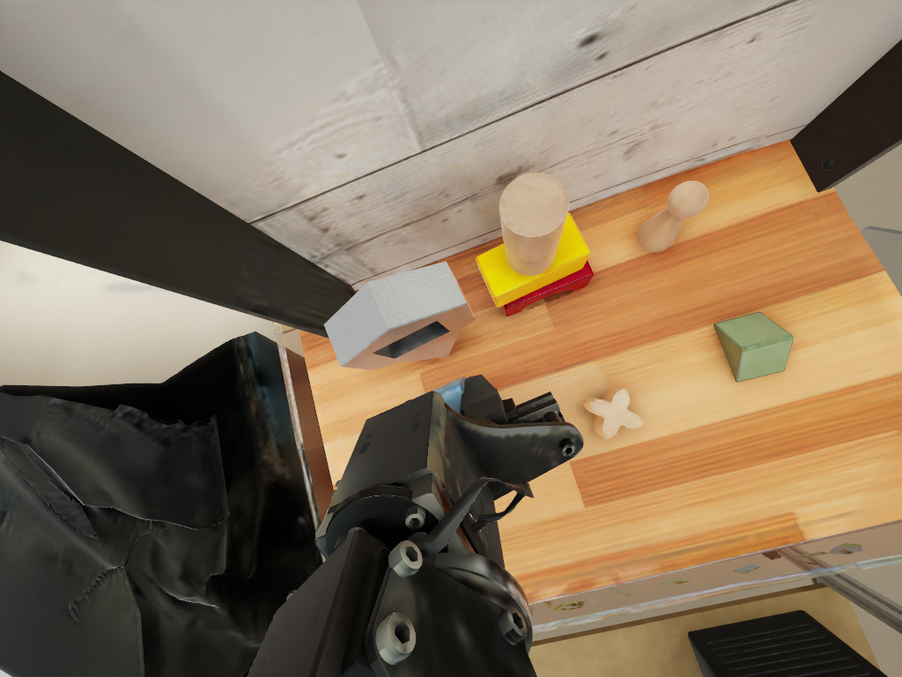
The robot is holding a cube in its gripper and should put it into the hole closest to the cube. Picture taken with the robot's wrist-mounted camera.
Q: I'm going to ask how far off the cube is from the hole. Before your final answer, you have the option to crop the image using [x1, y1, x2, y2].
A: [350, 300, 500, 450]
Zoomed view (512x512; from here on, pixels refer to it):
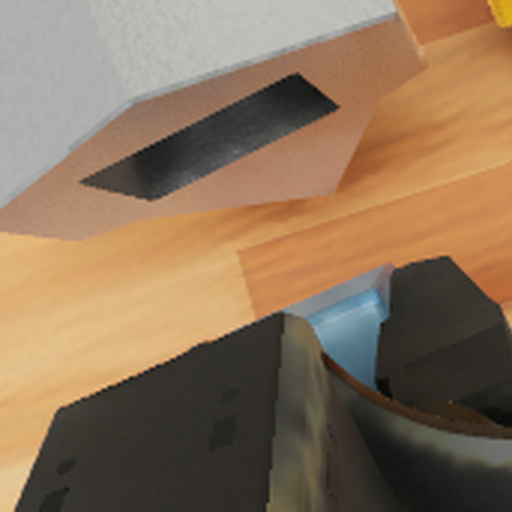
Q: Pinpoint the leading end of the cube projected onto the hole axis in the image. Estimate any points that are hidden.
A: (291, 308)
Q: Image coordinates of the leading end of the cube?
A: (292, 311)
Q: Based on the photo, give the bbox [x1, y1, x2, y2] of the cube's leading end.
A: [177, 257, 392, 373]
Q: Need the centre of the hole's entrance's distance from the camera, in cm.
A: 18.3 cm
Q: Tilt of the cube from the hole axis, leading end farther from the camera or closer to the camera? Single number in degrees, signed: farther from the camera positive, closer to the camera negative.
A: -11
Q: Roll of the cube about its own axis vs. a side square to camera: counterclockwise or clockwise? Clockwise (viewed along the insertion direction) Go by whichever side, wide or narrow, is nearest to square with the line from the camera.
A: Counterclockwise
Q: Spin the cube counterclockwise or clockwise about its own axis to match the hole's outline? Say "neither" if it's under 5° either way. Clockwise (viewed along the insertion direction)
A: neither
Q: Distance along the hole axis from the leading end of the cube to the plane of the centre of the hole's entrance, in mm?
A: 27 mm
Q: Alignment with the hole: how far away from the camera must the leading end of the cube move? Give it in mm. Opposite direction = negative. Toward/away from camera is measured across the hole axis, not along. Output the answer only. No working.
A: -5
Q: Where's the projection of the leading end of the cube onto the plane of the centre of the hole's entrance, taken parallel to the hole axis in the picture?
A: (221, 149)
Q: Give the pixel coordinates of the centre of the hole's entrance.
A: (218, 142)
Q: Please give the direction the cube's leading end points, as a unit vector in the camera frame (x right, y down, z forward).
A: [-0.41, -0.91, 0.01]
